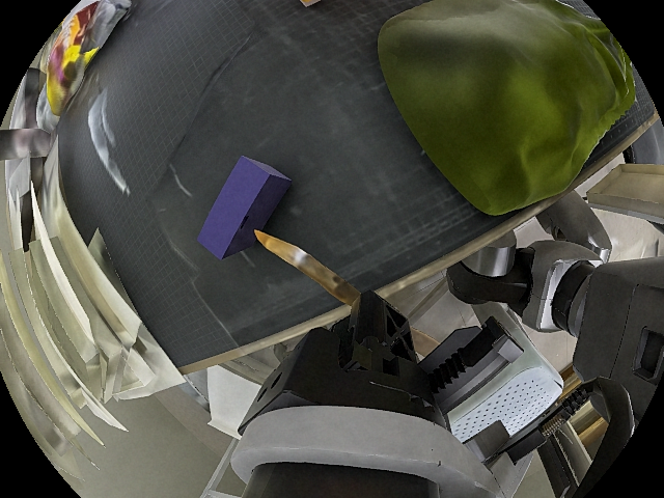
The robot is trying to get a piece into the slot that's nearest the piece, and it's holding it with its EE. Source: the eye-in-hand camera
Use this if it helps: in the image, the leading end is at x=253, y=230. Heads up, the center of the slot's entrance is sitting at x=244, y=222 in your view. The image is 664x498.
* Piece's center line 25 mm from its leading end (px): x=286, y=254
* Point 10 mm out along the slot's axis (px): x=256, y=231
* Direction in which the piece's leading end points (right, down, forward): [-0.81, -0.58, -0.04]
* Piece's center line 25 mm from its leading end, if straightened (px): x=286, y=254
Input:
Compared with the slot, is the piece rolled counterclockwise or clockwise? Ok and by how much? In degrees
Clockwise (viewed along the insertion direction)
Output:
Can't tell exactly from this view: probably between 22 degrees clockwise and 16 degrees counterclockwise. A closer look or another angle would help.
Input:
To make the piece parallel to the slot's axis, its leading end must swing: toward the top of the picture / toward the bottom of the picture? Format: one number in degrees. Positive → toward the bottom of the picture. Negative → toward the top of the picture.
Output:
0
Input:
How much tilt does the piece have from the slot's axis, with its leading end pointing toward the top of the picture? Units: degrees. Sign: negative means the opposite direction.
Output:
0
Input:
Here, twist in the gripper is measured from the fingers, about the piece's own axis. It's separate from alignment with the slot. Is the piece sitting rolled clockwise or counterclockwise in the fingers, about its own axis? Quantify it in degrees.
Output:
Unclear from this view: probably between 33 degrees clockwise and 6 degrees counterclockwise. I'd look again from closer, or from another side.
